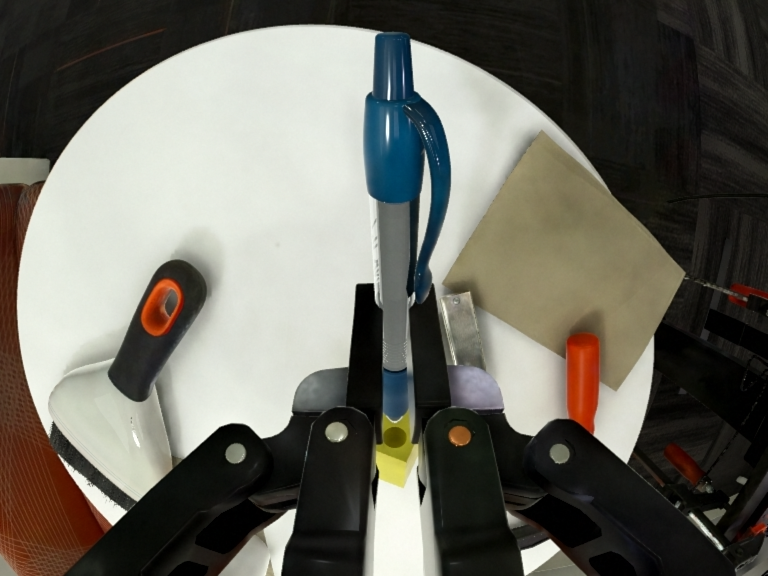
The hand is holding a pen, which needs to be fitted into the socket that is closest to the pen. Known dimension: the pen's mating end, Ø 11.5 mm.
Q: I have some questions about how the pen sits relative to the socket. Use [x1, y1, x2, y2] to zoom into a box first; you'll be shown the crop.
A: [300, 320, 460, 480]
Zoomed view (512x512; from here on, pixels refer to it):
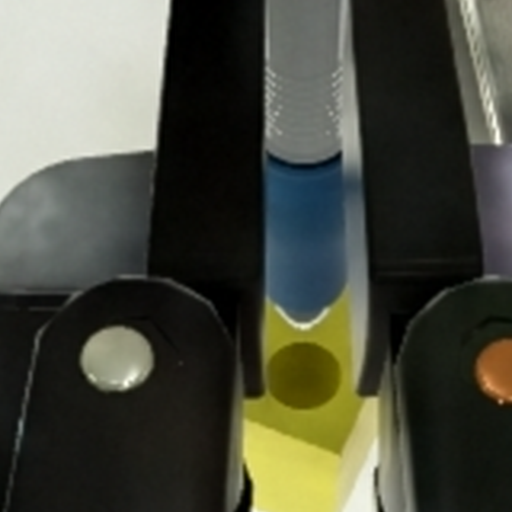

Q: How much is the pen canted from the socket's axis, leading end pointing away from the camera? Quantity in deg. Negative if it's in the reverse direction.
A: 7

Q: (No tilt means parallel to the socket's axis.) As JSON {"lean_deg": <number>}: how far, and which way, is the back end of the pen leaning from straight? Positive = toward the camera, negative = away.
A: {"lean_deg": 7}

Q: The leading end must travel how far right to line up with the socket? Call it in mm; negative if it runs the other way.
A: 0.2

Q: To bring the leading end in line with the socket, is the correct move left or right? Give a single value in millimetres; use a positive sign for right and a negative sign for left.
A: 0.2

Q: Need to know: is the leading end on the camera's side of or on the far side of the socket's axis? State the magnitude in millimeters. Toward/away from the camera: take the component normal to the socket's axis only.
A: Camera's side, 2.8 mm

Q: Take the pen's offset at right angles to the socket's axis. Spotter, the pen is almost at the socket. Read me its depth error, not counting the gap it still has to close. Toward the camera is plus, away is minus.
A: +2.8 mm

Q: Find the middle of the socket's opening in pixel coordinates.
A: [303, 375]

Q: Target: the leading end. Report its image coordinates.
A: [303, 315]

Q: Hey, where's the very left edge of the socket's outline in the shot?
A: [264, 374]

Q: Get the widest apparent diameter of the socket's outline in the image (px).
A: 77 px

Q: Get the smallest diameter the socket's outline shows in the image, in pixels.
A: 67 px

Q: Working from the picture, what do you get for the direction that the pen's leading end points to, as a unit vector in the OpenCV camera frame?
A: [0.02, 0.66, 0.75]

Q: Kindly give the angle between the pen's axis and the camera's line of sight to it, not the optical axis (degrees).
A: 21 degrees

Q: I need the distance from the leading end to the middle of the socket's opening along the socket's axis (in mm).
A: 26.1 mm

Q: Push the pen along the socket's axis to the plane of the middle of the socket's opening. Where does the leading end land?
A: [301, 391]

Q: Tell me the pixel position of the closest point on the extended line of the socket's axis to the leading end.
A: [305, 298]

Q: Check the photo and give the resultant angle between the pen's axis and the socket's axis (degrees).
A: 7 degrees
